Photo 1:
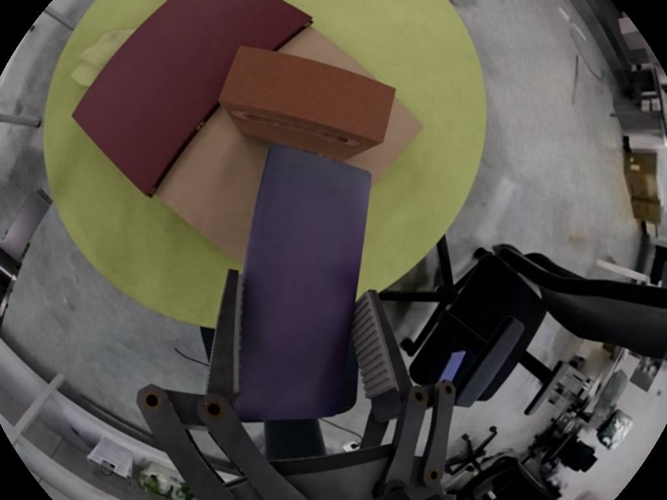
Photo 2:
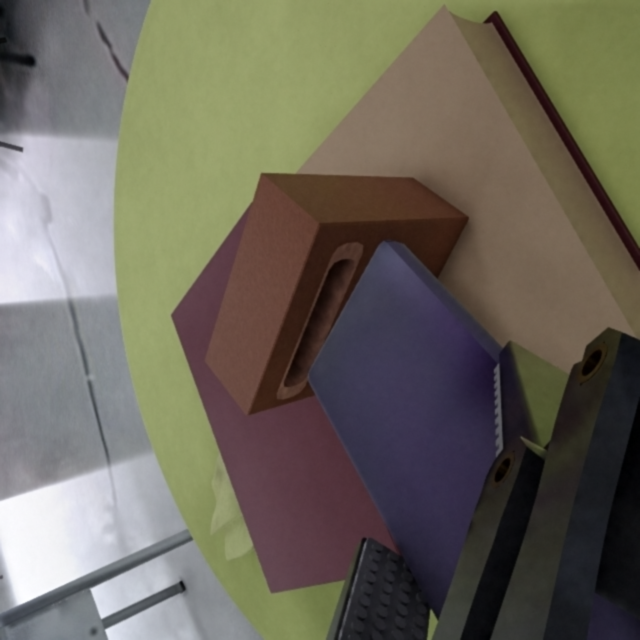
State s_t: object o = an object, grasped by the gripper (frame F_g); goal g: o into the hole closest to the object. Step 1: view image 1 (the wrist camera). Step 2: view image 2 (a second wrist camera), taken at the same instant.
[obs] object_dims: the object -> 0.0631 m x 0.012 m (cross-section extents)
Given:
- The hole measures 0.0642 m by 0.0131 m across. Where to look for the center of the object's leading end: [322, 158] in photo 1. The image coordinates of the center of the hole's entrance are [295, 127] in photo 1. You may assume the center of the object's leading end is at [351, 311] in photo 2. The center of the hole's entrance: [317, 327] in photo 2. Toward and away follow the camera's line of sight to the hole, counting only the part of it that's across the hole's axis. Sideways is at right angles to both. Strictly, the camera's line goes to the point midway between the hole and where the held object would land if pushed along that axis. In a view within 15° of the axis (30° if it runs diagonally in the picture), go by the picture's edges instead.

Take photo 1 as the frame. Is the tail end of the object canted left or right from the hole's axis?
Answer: right
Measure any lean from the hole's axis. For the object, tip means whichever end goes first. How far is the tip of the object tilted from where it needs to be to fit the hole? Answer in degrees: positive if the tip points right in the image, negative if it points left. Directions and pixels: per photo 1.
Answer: -3°
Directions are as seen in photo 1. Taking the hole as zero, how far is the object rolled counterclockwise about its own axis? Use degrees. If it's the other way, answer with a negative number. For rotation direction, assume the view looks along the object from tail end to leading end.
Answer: -9
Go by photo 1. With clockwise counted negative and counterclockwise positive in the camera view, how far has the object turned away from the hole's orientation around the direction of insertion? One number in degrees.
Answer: -9°
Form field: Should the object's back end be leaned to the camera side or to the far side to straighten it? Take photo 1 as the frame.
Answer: The back end should be leaned 16° to the far side.
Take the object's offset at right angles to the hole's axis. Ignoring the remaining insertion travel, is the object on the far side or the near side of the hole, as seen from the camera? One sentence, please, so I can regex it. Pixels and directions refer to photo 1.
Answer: It is on the near side.
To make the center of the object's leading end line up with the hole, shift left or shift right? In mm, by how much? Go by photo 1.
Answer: 19.9 mm left
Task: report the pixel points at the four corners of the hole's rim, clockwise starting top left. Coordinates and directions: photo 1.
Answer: [242, 112], [350, 139], [344, 143], [245, 118]
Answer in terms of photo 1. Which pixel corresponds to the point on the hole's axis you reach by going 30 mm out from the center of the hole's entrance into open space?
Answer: [282, 175]
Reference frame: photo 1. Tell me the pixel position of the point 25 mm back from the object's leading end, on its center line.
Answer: [315, 198]
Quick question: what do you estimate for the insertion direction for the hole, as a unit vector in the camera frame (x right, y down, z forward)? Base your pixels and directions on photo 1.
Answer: [0.25, -0.95, -0.16]
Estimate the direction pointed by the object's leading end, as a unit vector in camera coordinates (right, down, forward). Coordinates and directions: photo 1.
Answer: [0.14, -0.98, 0.11]
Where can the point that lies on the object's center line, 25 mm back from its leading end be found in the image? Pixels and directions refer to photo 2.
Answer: [382, 355]
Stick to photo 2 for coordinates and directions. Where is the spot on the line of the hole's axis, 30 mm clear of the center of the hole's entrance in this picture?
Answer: [365, 376]
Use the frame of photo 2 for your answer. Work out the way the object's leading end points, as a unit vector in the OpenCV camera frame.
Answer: [-0.37, -0.59, 0.72]
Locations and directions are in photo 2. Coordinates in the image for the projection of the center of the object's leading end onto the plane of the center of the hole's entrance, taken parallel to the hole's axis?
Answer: [326, 287]
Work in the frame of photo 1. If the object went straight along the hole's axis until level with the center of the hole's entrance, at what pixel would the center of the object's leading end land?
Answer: [329, 134]
